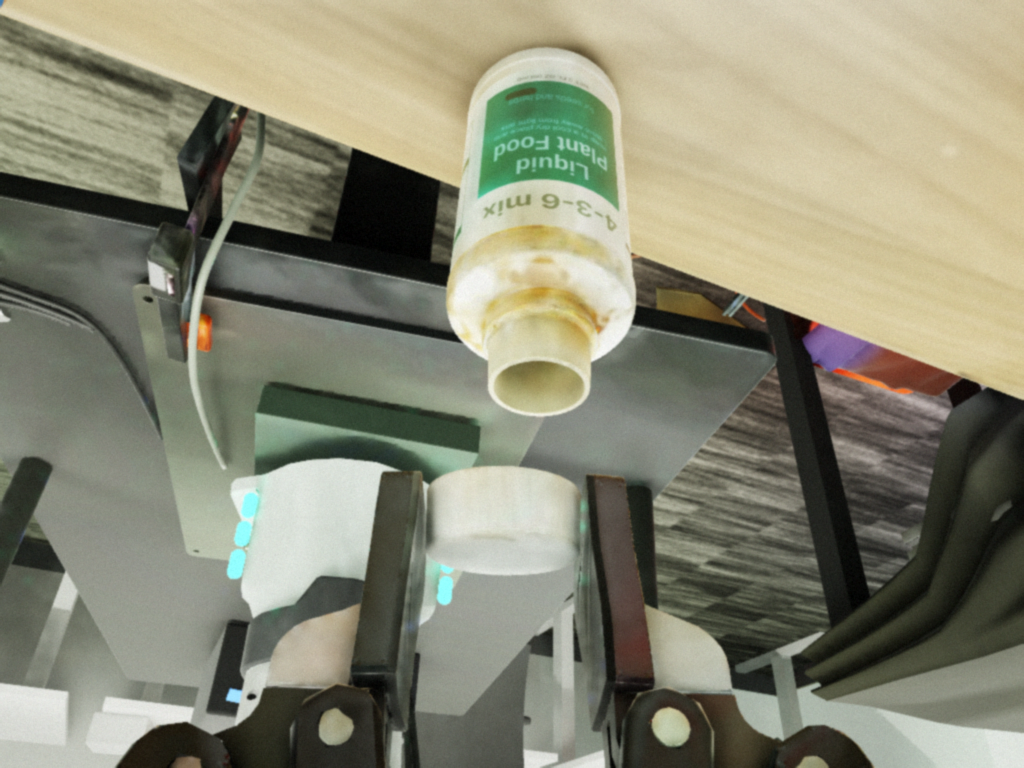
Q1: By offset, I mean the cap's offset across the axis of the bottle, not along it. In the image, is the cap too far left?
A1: Yes
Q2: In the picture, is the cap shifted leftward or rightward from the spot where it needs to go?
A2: It's shifted leftward.
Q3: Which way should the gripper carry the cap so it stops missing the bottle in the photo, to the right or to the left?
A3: It should carry it to the right.
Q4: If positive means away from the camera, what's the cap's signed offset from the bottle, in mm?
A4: -9.6 mm
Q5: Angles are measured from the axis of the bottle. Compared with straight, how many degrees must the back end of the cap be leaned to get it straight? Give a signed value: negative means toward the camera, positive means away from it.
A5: -8°
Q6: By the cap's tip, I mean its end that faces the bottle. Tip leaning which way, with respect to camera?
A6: Toward the camera.
